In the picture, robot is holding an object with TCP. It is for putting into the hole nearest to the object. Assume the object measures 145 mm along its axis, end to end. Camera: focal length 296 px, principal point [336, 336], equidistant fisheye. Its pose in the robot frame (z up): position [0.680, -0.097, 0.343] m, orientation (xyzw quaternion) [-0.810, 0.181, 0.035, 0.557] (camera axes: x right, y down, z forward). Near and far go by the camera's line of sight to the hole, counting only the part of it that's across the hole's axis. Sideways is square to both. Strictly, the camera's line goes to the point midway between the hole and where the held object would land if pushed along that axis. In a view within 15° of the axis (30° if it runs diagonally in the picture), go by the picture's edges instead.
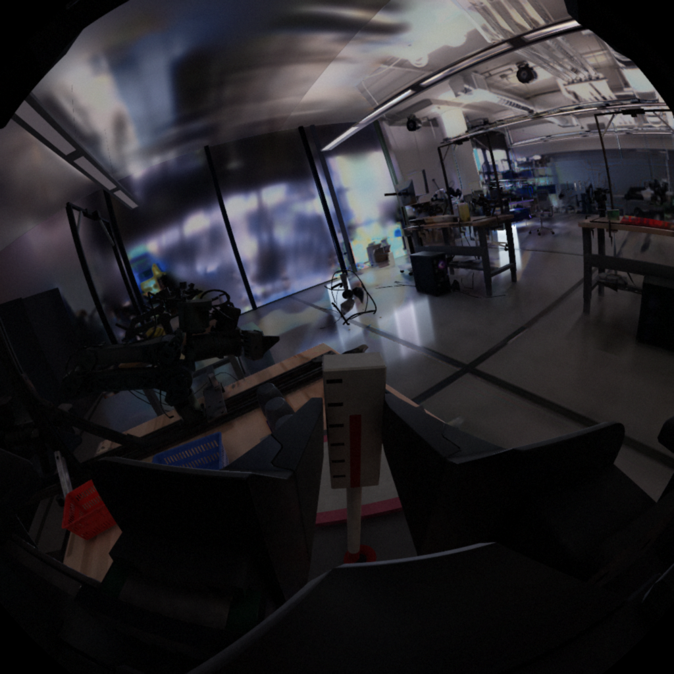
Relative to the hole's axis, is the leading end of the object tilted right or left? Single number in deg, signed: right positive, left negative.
-12

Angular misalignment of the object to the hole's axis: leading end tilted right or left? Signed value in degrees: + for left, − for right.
12

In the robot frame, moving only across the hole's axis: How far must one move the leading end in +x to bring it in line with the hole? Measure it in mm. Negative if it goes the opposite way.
3.6

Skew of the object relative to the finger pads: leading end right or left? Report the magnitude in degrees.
Right, 1 degree

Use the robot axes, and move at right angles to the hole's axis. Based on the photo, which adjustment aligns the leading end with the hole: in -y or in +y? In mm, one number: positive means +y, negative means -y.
2.5

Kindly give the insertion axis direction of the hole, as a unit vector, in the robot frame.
[0.00, 0.00, -1.00]

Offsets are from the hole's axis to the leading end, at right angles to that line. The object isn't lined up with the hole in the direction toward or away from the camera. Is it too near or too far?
Too near

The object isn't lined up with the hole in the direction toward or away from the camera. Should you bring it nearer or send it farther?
Farther

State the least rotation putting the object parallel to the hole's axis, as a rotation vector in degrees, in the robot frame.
[-3, -13, 0]
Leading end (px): [353, 559]
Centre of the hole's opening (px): [359, 558]
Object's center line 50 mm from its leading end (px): [353, 522]
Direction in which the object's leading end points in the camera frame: [0.04, 0.92, 0.38]
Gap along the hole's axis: 6.8 mm
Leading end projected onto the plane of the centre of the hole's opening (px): [355, 563]
